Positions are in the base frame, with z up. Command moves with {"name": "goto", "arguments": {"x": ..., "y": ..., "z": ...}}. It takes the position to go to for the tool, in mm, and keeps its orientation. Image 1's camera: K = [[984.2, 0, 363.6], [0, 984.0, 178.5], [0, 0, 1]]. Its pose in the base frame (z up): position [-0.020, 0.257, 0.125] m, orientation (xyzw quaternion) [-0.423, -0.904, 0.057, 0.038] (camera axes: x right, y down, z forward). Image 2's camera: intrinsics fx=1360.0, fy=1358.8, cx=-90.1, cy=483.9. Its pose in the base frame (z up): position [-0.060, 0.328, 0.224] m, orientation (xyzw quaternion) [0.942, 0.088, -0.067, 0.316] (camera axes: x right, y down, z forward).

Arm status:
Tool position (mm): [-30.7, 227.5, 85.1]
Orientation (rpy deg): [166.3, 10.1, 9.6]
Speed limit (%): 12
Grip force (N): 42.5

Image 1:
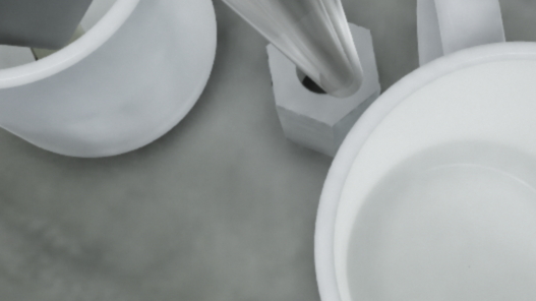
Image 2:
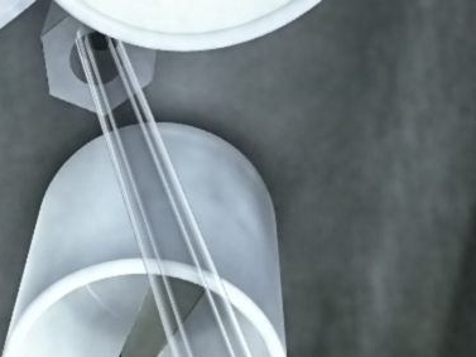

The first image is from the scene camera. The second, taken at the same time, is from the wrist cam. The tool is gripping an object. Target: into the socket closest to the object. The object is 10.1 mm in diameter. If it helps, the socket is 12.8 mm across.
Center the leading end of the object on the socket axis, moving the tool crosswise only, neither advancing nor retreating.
{"name": "goto", "arguments": {"x": -29.9, "y": 222.6, "z": 85.1}}
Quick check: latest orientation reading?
[166.3, 10.1, 9.6]
